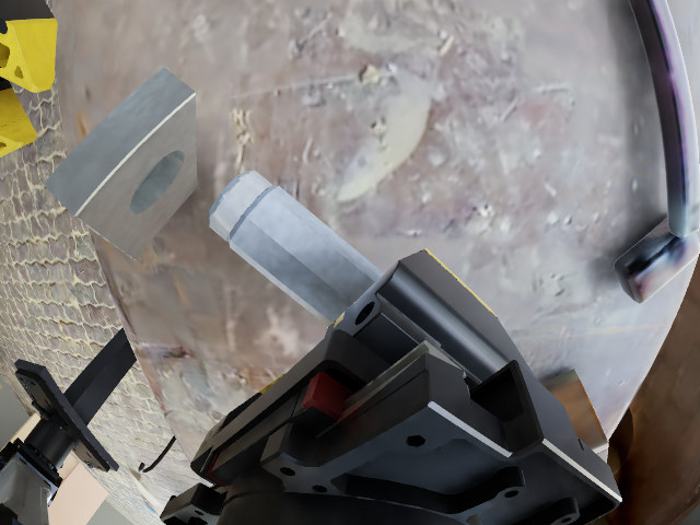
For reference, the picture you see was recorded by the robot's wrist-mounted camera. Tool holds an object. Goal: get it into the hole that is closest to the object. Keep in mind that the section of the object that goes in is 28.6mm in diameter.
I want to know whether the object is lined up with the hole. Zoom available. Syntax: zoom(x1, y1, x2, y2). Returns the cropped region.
zoom(90, 0, 440, 350)
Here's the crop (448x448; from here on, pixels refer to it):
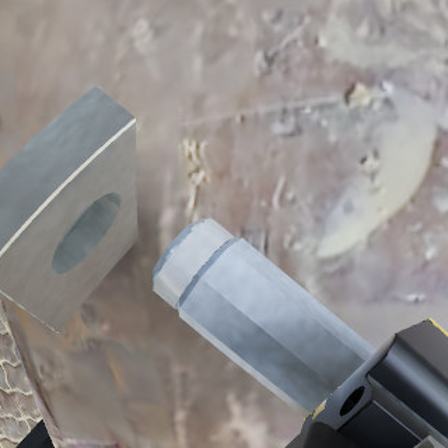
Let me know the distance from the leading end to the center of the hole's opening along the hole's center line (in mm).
27
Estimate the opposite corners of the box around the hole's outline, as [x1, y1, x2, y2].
[51, 192, 121, 274]
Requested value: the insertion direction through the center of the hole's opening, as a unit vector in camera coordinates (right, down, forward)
[-0.75, -0.62, -0.23]
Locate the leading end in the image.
(176, 249)
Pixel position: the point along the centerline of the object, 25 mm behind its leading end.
(237, 299)
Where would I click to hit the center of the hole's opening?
(87, 233)
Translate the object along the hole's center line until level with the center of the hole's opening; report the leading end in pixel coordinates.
(115, 197)
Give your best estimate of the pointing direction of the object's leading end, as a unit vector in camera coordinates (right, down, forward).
[-0.76, -0.63, -0.17]
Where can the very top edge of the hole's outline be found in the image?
(119, 194)
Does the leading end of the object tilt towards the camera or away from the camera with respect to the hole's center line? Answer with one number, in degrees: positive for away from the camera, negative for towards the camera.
4
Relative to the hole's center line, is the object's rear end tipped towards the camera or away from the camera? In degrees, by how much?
4° towards
